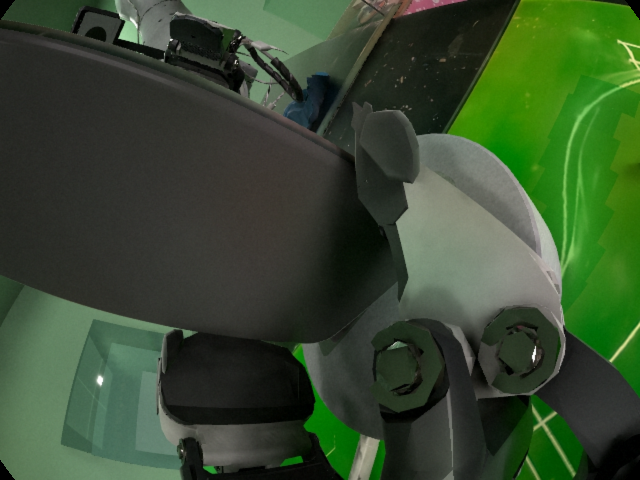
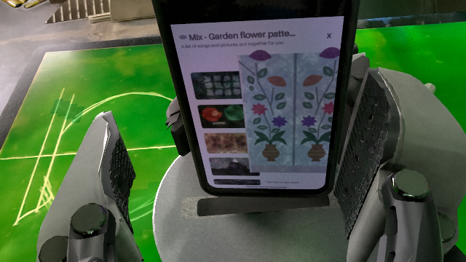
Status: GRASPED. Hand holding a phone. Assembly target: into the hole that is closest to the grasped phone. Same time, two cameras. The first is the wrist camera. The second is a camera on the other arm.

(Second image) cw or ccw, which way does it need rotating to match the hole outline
ccw

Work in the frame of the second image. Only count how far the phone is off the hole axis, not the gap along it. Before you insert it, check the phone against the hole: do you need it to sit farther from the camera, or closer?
Closer

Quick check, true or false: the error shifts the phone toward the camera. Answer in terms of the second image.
False

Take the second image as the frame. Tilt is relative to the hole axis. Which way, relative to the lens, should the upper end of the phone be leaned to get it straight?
Toward the lens

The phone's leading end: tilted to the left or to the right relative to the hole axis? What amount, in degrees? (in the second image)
3 degrees right
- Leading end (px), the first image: (375, 289)
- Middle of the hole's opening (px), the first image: (376, 276)
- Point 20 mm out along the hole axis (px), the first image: (338, 265)
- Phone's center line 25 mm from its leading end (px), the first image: (328, 278)
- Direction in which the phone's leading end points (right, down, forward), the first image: [0.79, 0.27, 0.56]
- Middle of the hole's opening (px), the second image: (262, 202)
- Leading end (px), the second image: (265, 191)
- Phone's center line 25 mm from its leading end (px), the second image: (264, 164)
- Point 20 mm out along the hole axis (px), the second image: (263, 184)
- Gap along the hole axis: 2 mm
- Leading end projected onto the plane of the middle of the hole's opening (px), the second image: (265, 193)
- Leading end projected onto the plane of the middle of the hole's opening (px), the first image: (379, 290)

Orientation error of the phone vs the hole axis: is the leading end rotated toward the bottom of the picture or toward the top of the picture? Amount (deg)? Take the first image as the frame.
1 degree up
